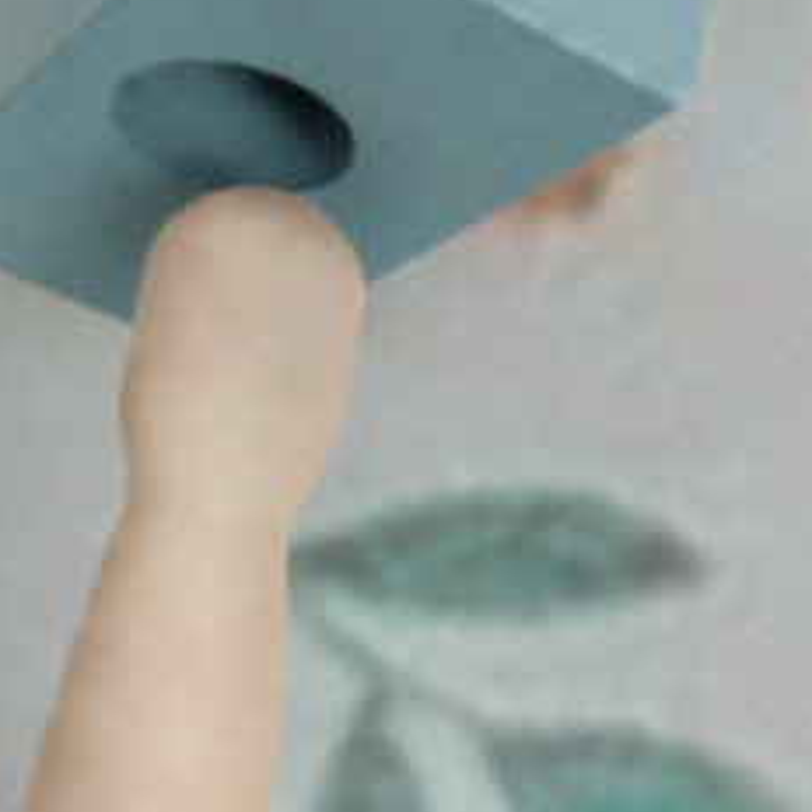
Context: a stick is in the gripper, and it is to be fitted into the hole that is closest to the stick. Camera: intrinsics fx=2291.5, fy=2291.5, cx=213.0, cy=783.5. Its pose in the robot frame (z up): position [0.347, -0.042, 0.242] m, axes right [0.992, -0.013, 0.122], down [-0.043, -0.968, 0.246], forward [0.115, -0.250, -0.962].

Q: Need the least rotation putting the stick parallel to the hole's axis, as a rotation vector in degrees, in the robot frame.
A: [-3, 1, -1]
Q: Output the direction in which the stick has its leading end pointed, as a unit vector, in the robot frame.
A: [0.25, 0.89, -0.39]
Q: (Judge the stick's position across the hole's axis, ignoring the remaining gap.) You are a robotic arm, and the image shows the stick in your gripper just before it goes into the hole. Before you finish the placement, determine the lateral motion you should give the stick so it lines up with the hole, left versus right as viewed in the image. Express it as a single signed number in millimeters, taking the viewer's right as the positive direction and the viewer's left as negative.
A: -4 mm
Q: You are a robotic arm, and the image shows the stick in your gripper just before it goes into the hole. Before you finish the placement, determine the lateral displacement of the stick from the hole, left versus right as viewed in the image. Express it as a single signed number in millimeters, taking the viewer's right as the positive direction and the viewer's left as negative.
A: +4 mm
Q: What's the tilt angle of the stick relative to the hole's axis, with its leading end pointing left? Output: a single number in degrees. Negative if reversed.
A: 0
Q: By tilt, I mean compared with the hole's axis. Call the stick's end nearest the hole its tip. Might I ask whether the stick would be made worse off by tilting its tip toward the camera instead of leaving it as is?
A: Yes
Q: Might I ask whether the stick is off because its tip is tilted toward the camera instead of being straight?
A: Yes
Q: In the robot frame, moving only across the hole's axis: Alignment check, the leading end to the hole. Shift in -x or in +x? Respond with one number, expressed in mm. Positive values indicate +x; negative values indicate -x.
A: -3
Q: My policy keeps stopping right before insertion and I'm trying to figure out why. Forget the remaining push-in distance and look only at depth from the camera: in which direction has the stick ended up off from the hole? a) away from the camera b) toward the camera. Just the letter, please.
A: a
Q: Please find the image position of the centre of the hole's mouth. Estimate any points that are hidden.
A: (232, 130)
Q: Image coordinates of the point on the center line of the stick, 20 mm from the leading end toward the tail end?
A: (214, 479)
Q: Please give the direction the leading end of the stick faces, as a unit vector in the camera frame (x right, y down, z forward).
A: [0.19, -0.96, 0.18]
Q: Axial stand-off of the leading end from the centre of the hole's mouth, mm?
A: 3 mm
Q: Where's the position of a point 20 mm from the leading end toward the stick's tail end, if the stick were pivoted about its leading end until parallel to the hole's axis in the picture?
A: (214, 474)
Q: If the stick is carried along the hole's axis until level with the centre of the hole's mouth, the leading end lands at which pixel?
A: (280, 159)
